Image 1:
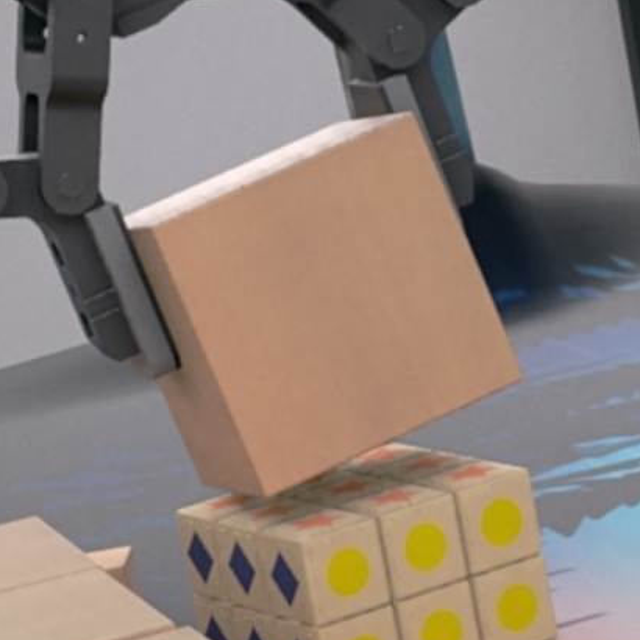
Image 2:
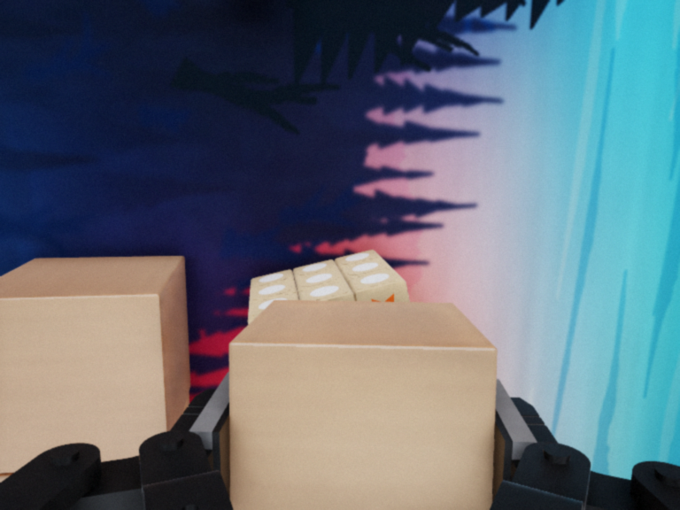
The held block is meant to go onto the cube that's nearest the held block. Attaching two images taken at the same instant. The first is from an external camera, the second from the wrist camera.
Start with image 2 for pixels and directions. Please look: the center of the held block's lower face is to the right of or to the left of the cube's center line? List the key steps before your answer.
Leading end at (361, 389), cube at (344, 373)
Gap along the axis ≈ 10.8 mm
Pushed straight on, it lands at (356, 376)
Its miss has a component of 10.1 px to the right
Scale that way ≈ 2.85 px/mm
Offset = 10.1 / 2.85 = 3.5 mm
So: Right
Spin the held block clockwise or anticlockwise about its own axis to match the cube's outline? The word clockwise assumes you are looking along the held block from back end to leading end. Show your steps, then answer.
Across its leading end, its midline runs from (272, 387) to (451, 391)
Matched to the cube, that would run from (275, 407) to (450, 371)
So it's rolled about 13° clockwise
So: Anticlockwise
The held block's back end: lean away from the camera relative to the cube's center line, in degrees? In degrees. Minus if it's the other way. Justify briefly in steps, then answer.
Leading end at (361, 389)
50 mm back along its center line: (360, 455)
If it were straight, that would be at (397, 479)
The difference has a component of 32.8 px nearer to the camera
At about 3.6 px/mm, that's 32.8 / 3.6 = 9.1 mm
Its back end leans asin(9.1 / 50) = 10° that way, so its leading end points further from the camera
So: -10
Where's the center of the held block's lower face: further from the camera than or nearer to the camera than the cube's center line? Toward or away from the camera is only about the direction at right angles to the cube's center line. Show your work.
Image 2: leading end at (361, 389), cube at (344, 373)
Image 1: leading end at (360, 434), cube at (349, 487)
Let g be the gap along the axis, d the offset away from image 2's camera, and s the offset to the right in image 2
s ≈ 3.6 mm
In image 2 it looks 6.8 mm out along the axis: 0.43 g + 0.9 d - 0.02 s = 6.8
In image 1 it looks 10.6 mm out along the axis: 0.98 g - 0.18 d + 0.13 s = 10.6
Solving: g = 10.8 mm, d = 2.5 mm
So: Further
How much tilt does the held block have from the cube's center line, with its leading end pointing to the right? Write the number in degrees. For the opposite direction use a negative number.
+7
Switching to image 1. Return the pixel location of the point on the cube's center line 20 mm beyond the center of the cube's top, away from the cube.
(331, 396)
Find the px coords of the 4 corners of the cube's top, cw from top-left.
(172, 509), (395, 440), (530, 465), (299, 539)
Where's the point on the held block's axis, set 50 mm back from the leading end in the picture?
(266, 215)
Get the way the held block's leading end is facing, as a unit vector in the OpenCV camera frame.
[0.39, 0.91, 0.14]
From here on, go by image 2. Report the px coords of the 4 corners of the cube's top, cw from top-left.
(245, 320), (406, 279), (434, 422), (285, 464)
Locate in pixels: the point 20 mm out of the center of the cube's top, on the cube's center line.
(353, 399)
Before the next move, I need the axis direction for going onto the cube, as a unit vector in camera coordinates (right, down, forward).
[-0.14, -0.20, 0.97]
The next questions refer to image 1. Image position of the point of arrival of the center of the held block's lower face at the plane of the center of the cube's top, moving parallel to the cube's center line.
(369, 483)
